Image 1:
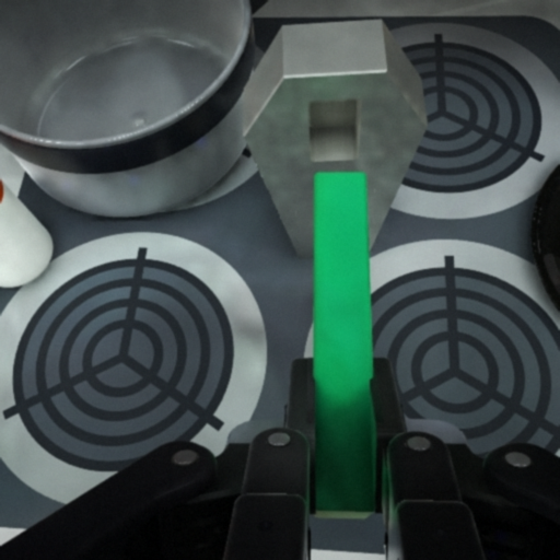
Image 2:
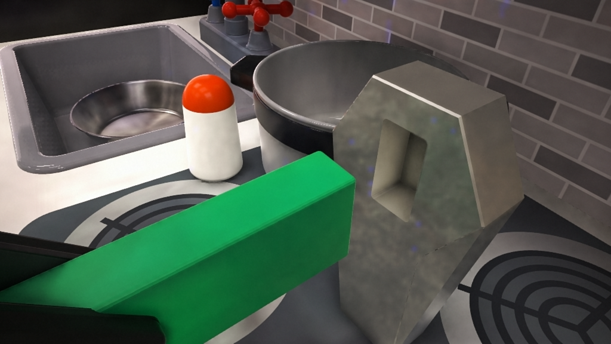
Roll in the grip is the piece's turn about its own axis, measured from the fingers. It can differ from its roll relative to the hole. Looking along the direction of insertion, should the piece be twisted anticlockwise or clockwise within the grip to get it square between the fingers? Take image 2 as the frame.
anticlockwise
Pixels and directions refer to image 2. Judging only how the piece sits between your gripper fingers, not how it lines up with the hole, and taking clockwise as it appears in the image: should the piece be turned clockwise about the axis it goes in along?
No
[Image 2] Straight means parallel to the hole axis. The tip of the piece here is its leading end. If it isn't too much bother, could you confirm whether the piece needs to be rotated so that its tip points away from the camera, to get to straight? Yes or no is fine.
Yes
